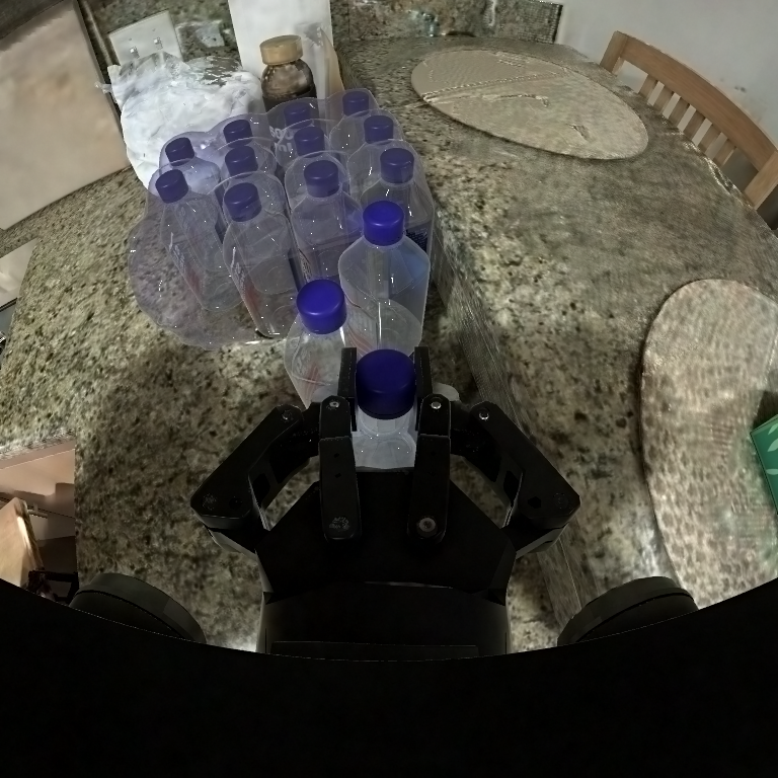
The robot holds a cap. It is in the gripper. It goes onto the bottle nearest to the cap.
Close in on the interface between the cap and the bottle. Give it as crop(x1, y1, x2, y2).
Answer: crop(330, 340, 440, 450)
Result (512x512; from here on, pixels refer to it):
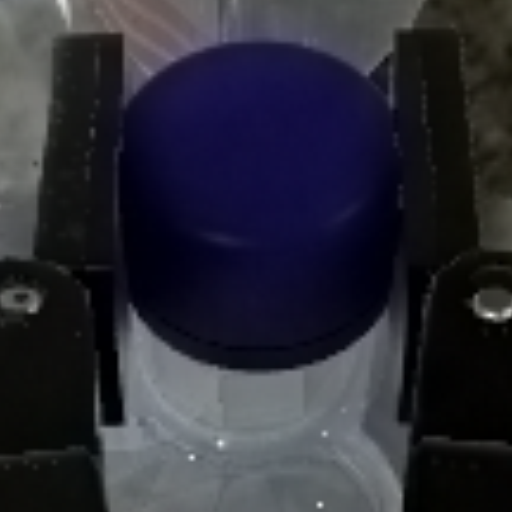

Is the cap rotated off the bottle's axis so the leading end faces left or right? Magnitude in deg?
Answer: 0.1° right

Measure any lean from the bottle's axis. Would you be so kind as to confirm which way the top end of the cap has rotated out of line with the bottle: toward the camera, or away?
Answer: Away

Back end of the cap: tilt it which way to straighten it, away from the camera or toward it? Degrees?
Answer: Toward the camera, 15.9°
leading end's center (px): (260, 261)
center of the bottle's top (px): (244, 279)
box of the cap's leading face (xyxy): [122, 157, 399, 374]
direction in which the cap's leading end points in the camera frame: [0.01, 0.64, 0.77]
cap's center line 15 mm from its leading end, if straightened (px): (259, 201)
